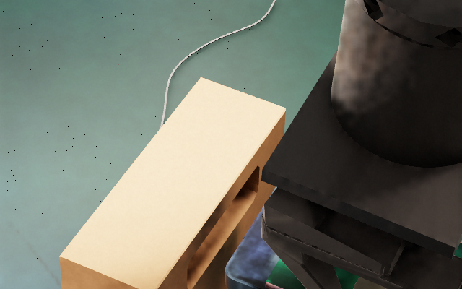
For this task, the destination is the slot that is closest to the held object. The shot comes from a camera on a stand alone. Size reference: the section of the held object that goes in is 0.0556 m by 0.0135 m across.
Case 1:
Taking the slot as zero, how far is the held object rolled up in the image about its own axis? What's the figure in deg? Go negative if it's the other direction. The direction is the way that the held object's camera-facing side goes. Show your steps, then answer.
Across its leading end, its midline runs from (222,279) to (281,185)
Matched to the slot, that would run from (222,276) to (281,187)
So it's rolled about 3° down in the image
Answer: -3

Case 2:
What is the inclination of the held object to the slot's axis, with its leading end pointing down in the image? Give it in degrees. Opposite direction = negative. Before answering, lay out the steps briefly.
Leading end at (252,231)
10 mm back along its center line: (276,240)
If it were straight, that would be at (276,240)
The difference has a component of 0.2 px up in the image
At about 2.64 px/mm, that's 0.2 / 2.64 = 0.1 mm
Its tail end leans asin(0.1 / 10) = 1° that way, so its leading end points down in the image
Answer: 1

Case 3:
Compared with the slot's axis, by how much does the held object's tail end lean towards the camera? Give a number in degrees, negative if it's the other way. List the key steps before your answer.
Leading end at (252,231)
10 mm back along its center line: (276,240)
If it were straight, that would be at (276,240)
The difference has a component of 0.1 px away from the camera
At about 0.7 px/mm, that's 0.1 / 0.7 = 0.1 mm
Its tail end leans asin(0.1 / 10) = 1° that way, so its leading end points towards the camera
Answer: -1

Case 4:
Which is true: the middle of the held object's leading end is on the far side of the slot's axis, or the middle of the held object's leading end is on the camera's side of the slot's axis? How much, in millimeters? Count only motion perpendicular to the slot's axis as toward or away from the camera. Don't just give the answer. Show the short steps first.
Leading end at (252,231), slot at (224,227)
Gap along the axis ≈ 11.6 mm
Pushed straight in, it lands at (225,220)
Its miss has a component of 1.2 px towards the camera
Scale that way ≈ 0.77 px/mm
Offset = 1.2 / 0.77 = 1.6 mm
Answer: Camera's side, 1.6 mm
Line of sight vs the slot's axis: 73 degrees
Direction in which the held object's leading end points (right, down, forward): [-0.90, -0.33, 0.30]
